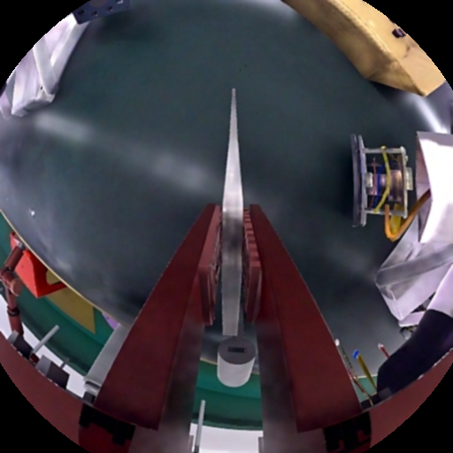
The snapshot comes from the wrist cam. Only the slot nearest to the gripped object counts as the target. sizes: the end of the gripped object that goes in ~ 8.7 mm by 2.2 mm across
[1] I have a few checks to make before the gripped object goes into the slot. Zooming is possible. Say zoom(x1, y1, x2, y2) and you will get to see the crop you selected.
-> zoom(180, 260, 280, 360)
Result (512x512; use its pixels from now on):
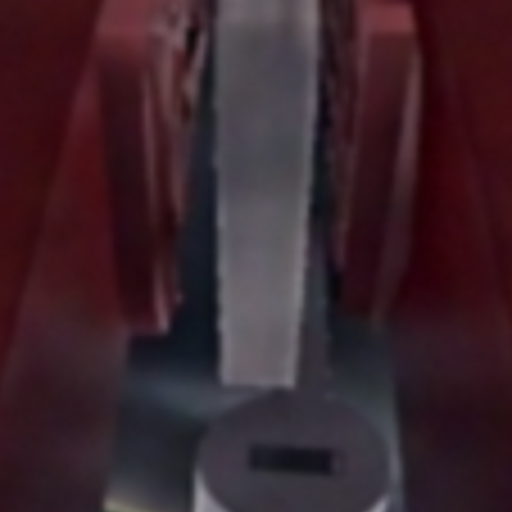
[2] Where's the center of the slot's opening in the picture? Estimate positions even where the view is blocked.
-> (295, 459)
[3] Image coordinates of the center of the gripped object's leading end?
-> (258, 379)
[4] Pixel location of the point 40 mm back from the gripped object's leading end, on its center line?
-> (269, 101)
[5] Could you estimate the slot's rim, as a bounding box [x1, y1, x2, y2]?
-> [252, 445, 338, 474]
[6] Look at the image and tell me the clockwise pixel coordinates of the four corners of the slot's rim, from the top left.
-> (254, 445), (338, 450), (337, 474), (252, 468)
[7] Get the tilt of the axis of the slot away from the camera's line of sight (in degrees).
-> 37°
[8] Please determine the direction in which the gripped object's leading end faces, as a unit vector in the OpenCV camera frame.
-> [-0.02, 0.96, 0.28]
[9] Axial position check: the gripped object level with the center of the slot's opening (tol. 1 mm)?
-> No
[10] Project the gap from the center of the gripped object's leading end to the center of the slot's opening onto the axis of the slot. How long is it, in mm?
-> 12.6 mm
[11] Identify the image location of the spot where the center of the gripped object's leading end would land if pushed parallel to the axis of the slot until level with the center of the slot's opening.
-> (252, 442)
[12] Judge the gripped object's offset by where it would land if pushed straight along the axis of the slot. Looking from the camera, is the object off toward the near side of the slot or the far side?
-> Far side
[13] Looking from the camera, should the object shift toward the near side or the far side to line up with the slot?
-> Near side
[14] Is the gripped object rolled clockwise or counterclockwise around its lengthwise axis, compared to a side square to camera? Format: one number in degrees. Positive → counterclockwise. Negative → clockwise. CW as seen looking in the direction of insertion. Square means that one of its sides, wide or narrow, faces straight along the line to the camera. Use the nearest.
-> -1
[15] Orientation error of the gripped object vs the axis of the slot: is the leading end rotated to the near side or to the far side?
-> Far side
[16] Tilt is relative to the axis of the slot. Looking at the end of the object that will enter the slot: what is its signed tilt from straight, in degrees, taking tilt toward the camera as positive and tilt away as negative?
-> -2°
